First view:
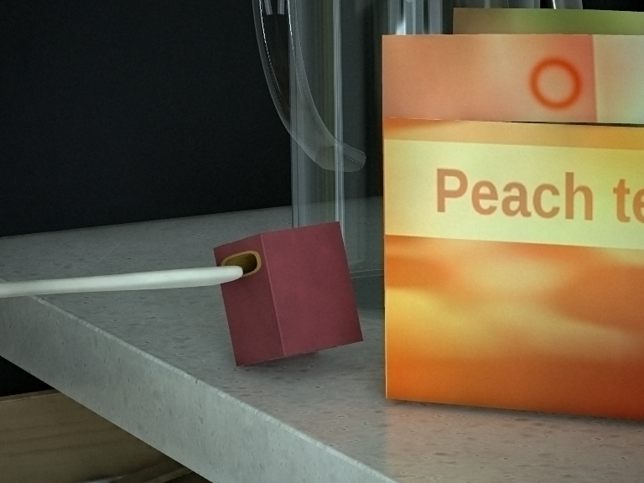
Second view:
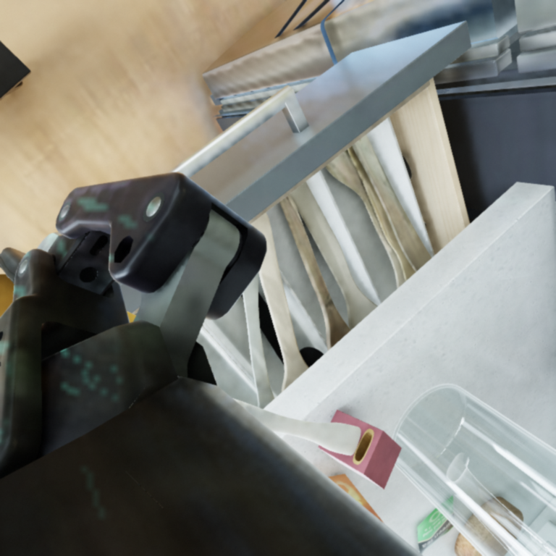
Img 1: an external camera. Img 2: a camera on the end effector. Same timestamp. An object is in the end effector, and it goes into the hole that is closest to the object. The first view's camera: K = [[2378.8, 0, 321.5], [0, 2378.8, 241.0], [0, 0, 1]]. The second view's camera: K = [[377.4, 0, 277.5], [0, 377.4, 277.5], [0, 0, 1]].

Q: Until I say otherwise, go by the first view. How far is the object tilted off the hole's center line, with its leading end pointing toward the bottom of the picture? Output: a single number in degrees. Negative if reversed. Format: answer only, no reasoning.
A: 4

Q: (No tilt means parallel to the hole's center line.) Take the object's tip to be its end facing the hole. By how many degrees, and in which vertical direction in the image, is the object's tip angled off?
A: 4° down

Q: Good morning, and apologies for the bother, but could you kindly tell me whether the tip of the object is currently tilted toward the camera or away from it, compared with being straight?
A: Away

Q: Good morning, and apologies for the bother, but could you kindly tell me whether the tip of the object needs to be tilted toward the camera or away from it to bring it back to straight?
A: Toward

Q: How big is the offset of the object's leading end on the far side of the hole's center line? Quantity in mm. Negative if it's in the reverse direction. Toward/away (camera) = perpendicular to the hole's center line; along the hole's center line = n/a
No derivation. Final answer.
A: 0

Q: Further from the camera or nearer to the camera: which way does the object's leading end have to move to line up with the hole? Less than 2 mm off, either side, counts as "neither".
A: neither

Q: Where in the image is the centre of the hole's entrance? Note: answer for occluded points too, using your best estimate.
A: (240, 265)

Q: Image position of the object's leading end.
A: (226, 275)

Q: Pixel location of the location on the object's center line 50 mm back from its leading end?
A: (134, 281)

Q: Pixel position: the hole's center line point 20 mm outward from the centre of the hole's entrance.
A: (197, 271)

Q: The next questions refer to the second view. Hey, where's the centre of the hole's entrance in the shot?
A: (363, 446)

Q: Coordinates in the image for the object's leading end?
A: (356, 441)

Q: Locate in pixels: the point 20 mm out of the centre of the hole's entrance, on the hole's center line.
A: (351, 436)

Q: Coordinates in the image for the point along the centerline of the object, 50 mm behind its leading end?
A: (319, 433)

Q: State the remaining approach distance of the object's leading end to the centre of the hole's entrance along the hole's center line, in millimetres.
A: 7 mm

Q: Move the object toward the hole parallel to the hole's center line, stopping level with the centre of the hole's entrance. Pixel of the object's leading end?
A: (360, 444)

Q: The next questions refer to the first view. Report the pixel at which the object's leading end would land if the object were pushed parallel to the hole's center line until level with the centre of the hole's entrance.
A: (242, 272)
